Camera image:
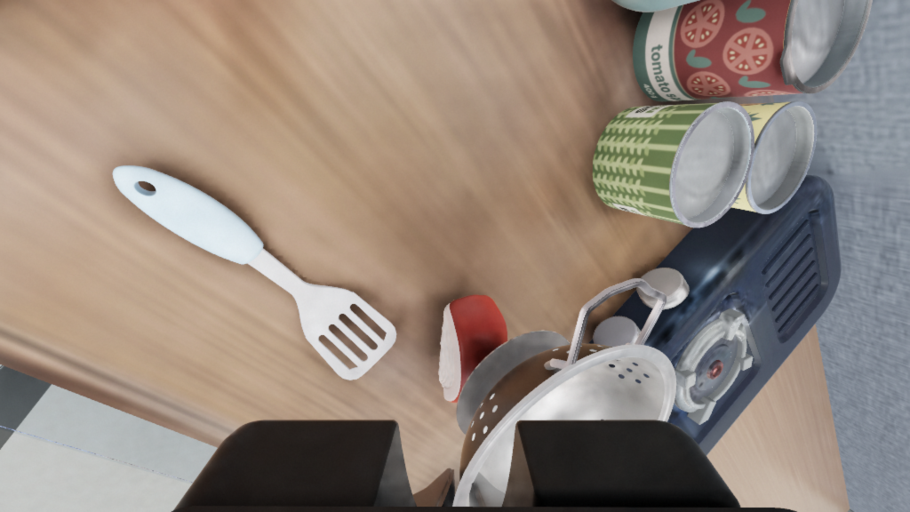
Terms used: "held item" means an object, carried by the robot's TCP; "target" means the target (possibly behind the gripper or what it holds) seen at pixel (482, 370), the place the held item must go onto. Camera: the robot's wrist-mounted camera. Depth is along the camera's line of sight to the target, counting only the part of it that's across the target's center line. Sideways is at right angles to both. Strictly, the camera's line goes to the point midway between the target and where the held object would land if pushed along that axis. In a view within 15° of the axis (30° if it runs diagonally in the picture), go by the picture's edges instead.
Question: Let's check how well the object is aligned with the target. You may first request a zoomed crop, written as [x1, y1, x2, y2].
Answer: [400, 300, 610, 510]
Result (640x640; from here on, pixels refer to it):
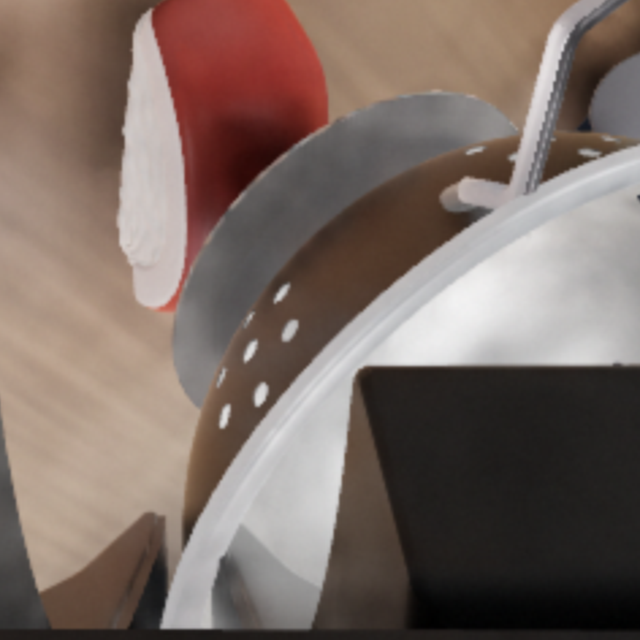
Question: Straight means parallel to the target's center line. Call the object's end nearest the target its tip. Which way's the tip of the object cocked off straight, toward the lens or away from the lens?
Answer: Toward
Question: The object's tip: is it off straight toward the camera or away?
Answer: Toward, by 6°.
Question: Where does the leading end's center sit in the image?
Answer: (358, 264)
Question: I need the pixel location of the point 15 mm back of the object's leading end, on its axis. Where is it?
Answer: (420, 341)
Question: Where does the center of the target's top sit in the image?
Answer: (253, 215)
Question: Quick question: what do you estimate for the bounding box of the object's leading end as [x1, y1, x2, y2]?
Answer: [169, 89, 524, 425]
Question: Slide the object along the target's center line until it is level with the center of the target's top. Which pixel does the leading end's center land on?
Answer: (277, 180)
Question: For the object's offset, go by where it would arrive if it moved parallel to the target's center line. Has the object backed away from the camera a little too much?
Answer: No
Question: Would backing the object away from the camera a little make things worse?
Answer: No
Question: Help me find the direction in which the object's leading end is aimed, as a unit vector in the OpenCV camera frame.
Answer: [-0.43, -0.41, 0.80]
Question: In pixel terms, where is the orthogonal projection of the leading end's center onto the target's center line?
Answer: (331, 303)
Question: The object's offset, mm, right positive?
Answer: 6.6 mm
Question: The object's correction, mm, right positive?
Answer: -6.6 mm
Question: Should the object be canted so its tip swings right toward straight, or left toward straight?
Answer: Left
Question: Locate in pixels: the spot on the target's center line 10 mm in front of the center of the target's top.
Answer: (285, 251)
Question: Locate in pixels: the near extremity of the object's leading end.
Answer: (265, 162)
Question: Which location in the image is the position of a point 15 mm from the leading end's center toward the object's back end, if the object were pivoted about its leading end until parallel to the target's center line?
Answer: (422, 331)
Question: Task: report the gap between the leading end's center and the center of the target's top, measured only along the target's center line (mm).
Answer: 22.9 mm
